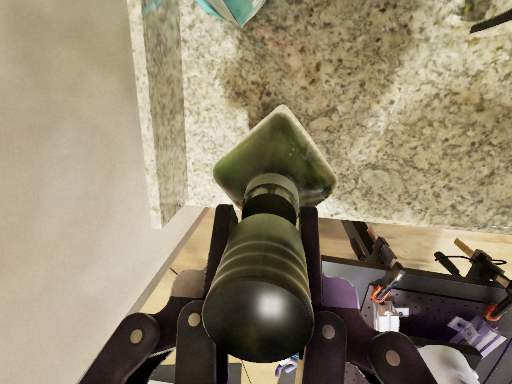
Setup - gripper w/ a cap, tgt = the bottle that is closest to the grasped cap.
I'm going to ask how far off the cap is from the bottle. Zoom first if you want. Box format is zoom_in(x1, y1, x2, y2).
zoom_in(140, 140, 380, 380)
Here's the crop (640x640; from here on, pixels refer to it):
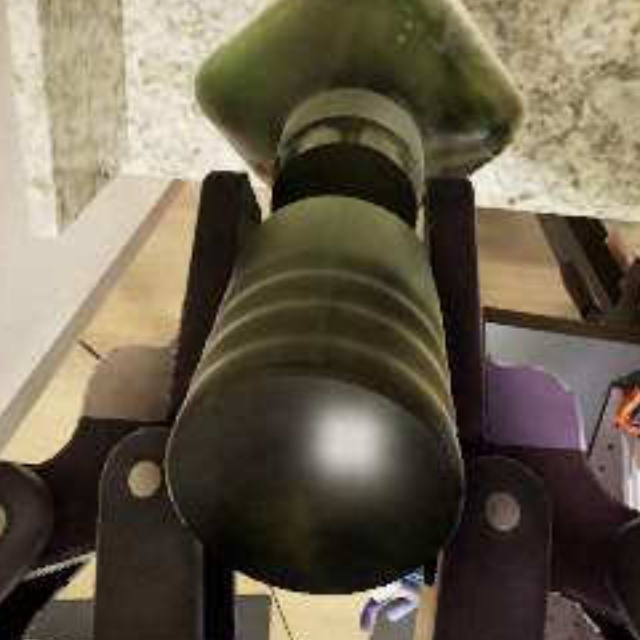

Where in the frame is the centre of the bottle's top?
(343, 211)

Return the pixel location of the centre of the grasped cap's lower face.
(335, 286)

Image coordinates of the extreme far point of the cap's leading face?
(324, 367)

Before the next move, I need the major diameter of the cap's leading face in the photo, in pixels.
200

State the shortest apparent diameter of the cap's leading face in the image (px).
171

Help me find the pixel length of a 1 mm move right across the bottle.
5.5

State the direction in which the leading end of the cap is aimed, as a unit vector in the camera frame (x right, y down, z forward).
[0.10, -0.34, 0.94]

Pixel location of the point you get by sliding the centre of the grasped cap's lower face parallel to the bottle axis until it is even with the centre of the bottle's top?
(343, 219)

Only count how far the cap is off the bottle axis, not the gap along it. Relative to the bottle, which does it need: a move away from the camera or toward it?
toward

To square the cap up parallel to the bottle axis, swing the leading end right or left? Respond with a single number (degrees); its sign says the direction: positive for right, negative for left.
0

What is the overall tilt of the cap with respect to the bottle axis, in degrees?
1

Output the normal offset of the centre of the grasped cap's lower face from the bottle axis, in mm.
2
